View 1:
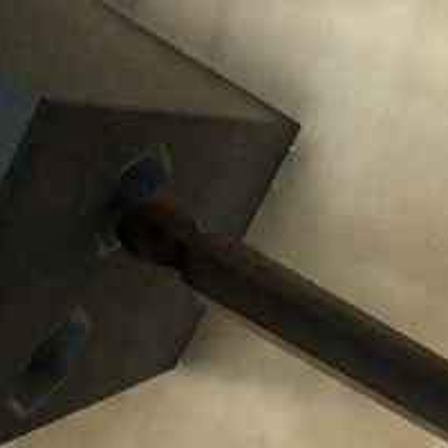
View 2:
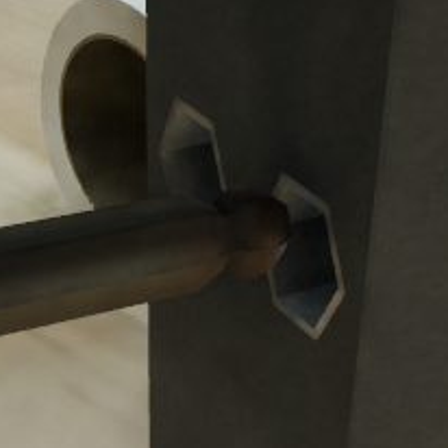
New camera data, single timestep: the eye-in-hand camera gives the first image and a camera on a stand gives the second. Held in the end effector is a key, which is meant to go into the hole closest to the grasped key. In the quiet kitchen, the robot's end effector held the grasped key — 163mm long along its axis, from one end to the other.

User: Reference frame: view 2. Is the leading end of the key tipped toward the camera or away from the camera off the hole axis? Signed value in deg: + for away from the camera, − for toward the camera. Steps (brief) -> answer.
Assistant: If it were straight, the key would be seen about 60° from end-on
It's seen about 57° from end-on
Its rear end leans 60 - 57 = 3° toward the camera, so its leading end points away from the camera
Final answer: 3
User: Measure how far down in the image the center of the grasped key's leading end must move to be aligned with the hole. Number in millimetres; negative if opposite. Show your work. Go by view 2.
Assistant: Leading end at (277, 224), hole at (299, 257)
Gap along the axis ≈ 2.0 mm
Pushed straight in, it lands at (293, 220)
Its miss has a component of 37.5 px up in the image
Scale that way ≈ 9.35 px/mm
Offset = 37.5 / 9.35 = 4.0 mm
Final answer: 4.0
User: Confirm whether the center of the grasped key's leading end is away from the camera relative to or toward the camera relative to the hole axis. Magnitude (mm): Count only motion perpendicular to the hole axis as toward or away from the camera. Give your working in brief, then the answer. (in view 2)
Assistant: View 2: leading end at (277, 224), hole at (299, 257)
View 1: leading end at (130, 221), hole at (132, 199)
Let g be the gap along the axis, d the offset away from view 2's camera, and s the offset downward in view 2
s ≈ -4.0 mm
In view 2 it looks 1.4 mm out along the axis: 0.86 g + 0.51 d + 0.01 s = 1.4
In view 1 it looks 2.4 mm across the axis (down is positive): 0.7 d - 0.71 s = 2.4
Solving: g = 2.0 mm, d = -0.6 mm
Final answer: Toward, 0.6 mm
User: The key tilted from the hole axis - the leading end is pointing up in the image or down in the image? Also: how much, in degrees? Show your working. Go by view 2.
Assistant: Leading end at (277, 224)
20 mm back along its center line: (111, 258)
If it were straight, that would be at (110, 268)
The difference has a component of 9.3 px up in the image
At about 10.1 px/mm, that's 9.3 / 10.1 = 0.9 mm
Its rear end leans asin(0.9 / 20) = 3° that way, so its leading end points down in the image
Final answer: Down, 3°
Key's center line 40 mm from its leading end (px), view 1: (428, 394)
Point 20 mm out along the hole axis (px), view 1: (283, 287)
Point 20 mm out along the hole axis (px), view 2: (136, 303)
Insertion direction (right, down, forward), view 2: [0.87, -0.29, 0.41]
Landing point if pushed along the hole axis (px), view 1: (114, 212)
